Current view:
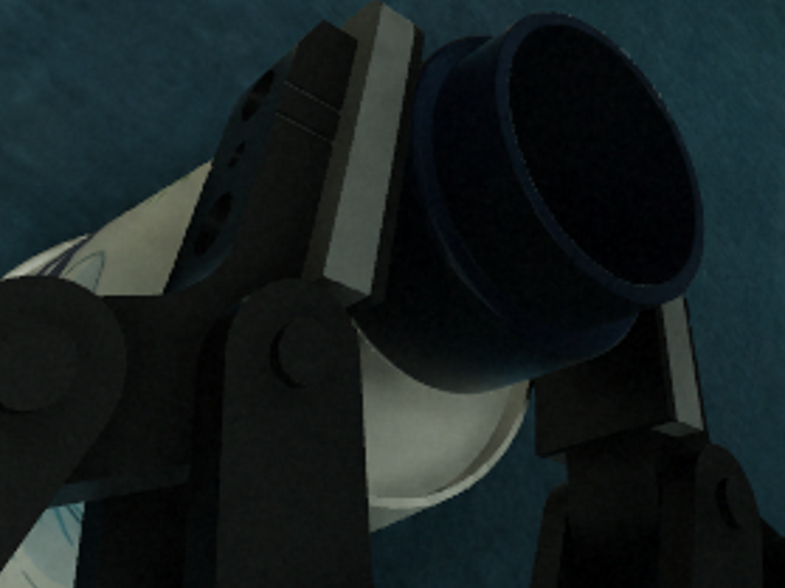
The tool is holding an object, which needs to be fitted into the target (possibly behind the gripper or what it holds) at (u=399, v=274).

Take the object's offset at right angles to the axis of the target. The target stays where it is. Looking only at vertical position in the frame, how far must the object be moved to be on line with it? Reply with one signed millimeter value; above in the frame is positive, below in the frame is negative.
-2.3 mm

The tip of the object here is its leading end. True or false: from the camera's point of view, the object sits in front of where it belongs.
False
